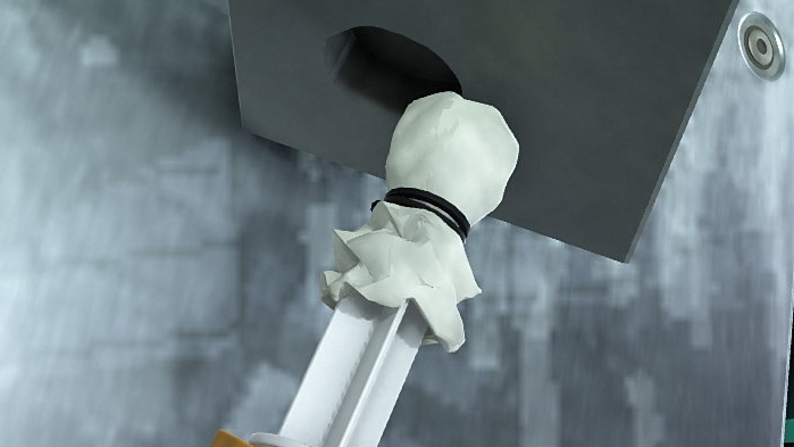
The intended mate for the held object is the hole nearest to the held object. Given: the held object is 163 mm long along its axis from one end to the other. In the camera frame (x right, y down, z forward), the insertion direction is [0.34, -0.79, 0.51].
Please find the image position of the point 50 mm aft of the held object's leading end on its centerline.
(345, 404)
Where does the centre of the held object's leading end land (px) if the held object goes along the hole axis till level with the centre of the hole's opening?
(485, 85)
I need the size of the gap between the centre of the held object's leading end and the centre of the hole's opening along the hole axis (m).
0.0054 m
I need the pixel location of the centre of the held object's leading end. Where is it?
(474, 111)
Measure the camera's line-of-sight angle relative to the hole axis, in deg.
56°
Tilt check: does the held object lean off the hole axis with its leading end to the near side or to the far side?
Near side
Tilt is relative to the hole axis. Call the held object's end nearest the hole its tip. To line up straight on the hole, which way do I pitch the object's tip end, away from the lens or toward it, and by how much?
Away from the lens, 7°
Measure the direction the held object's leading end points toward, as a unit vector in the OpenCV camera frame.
[0.37, -0.84, 0.40]
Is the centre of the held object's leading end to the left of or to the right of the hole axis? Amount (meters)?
Right, 0.0140 m
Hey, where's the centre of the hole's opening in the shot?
(393, 80)
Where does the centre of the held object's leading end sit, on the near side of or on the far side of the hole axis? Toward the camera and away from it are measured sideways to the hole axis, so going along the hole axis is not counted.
Near side
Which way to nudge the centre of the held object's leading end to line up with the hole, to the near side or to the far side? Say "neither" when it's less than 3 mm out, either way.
Far side
